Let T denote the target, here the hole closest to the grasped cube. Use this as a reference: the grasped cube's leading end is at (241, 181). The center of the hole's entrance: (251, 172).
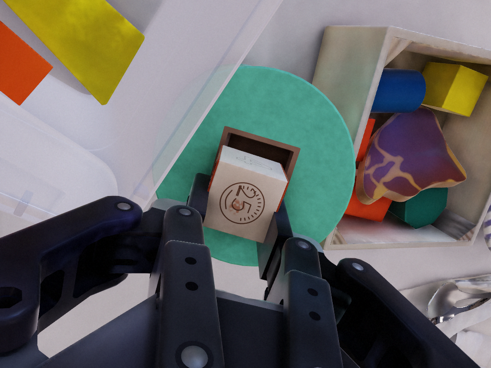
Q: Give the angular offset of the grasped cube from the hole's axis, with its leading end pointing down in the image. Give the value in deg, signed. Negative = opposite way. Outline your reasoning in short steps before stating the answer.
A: Leading end at (241, 181)
20 mm back along its center line: (242, 195)
If it were straight, that would be at (238, 192)
The difference has a component of 3.7 px down in the image
At about 2.3 px/mm, that's 3.7 / 2.3 = 1.6 mm
Its rear end leans asin(1.6 / 20) = 5° that way, so its leading end points up in the image
Answer: -5
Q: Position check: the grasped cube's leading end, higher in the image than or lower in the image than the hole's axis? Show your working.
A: Leading end at (241, 181), hole at (251, 172)
Gap along the axis ≈ 2.4 mm
Pushed straight in, it lands at (242, 180)
Its miss has a component of 8.1 px down in the image
Scale that way ≈ 2.04 px/mm
Offset = 8.1 / 2.04 = 4.0 mm
Answer: Lower
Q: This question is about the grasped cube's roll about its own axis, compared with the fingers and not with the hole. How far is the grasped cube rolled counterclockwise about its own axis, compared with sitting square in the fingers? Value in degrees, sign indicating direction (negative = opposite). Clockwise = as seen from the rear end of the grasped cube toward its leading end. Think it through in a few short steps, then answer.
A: Across its leading end, its midline runs from (212, 172) to (271, 190)
Square in the fingers, that would run from (211, 173) to (271, 190)
So it's rolled about 1° clockwise
Answer: -1
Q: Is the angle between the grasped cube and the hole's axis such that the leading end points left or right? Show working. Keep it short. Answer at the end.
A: Leading end at (241, 181)
20 mm back along its center line: (242, 195)
If it were straight, that would be at (238, 192)
The difference has a component of 4.7 px right
At about 2.37 px/mm, that's 4.7 / 2.37 = 2.0 mm
Its rear end leans asin(2.0 / 20) = 6° that way, so its leading end points left
Answer: Left
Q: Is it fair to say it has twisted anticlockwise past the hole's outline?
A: No
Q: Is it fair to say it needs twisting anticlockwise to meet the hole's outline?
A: Yes
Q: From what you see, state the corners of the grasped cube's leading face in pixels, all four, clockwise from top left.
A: (221, 144), (281, 163), (261, 217), (203, 199)
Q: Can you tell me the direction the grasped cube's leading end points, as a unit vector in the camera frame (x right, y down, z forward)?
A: [-0.03, -0.30, 0.95]
